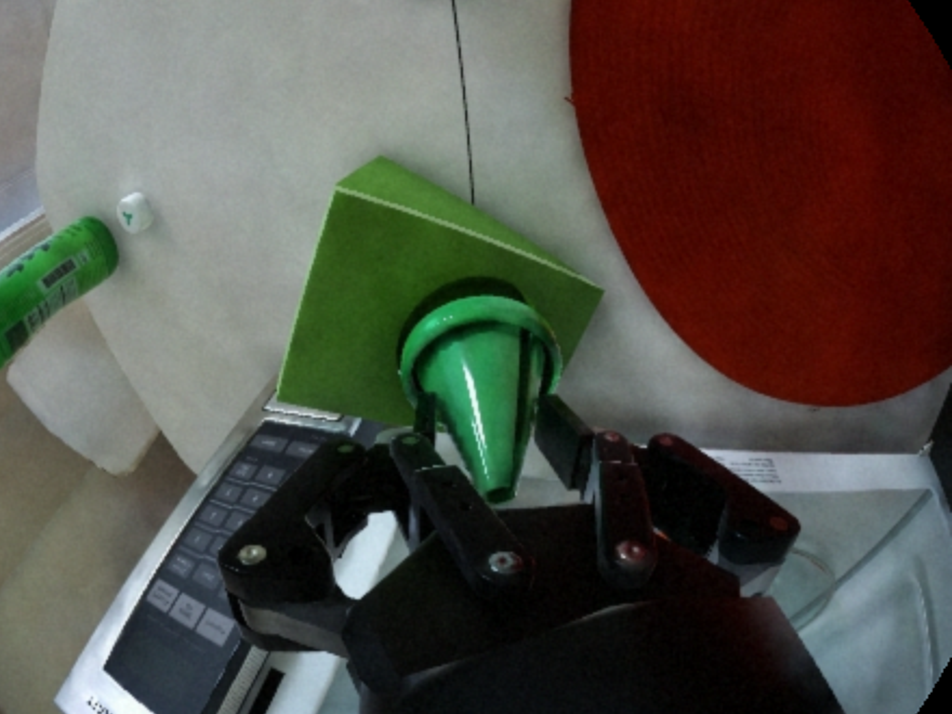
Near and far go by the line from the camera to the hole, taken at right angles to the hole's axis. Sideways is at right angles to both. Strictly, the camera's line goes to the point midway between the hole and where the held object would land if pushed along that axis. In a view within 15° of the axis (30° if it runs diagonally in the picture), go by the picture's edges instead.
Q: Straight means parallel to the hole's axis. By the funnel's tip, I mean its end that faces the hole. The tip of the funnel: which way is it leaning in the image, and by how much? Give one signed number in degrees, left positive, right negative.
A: -16.0°
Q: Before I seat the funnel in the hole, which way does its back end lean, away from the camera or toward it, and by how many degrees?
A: Away from the camera, by 1.7 degrees.
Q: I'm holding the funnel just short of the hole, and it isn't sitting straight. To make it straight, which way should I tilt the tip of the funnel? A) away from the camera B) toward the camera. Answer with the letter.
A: A
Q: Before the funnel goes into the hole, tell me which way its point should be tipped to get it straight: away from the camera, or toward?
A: Away
